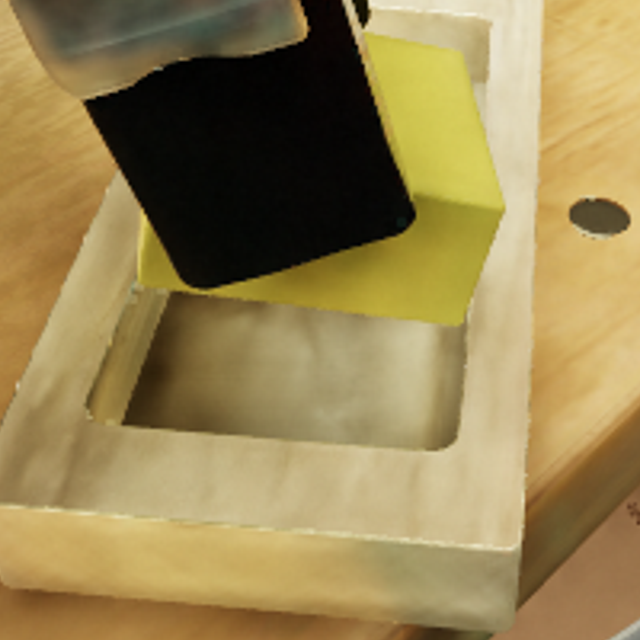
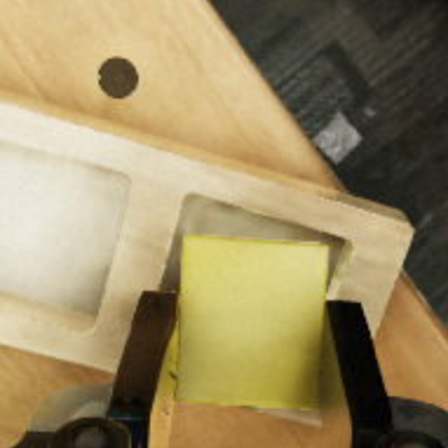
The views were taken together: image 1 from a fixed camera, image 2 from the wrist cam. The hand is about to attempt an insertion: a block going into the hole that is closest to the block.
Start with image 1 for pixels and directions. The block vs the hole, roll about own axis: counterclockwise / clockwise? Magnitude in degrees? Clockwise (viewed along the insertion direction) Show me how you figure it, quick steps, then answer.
Across its leading end, its midline runs from (140, 196) to (443, 242)
Matched to the hole, that would run from (145, 176) to (444, 263)
So it's rolled about 13° counterclockwise
=> counterclockwise, 13°
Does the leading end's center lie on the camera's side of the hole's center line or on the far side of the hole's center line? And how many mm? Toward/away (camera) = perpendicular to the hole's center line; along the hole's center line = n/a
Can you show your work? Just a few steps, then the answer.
Image 1: leading end at (298, 220), hole at (299, 310)
Image 2: leading end at (248, 314), hole at (246, 295)
Let g be the gap along the axis, d the offset away from image 1's camera, and s the offset to the right in image 1
s ≈ 0.3 mm
In image 1 it looks 9.4 mm out along the axis: 0.74 g + 0.67 d = 9.4
In image 2 it looks 0.5 mm across the axis (right is positive): -0.99 d + 0.11 s = 0.5
Solving: g = 13.1 mm, d = -0.5 mm
=> camera's side, 0.5 mm
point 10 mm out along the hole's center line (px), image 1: (296, 241)
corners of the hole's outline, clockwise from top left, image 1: (171, 190), (479, 218), (456, 457), (77, 422)
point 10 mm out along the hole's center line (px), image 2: (246, 310)
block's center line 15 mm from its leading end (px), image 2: (251, 321)
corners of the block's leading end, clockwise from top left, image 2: (186, 233), (320, 241), (310, 393), (177, 386)
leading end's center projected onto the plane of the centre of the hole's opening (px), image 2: (248, 294)
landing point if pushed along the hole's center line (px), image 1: (301, 313)
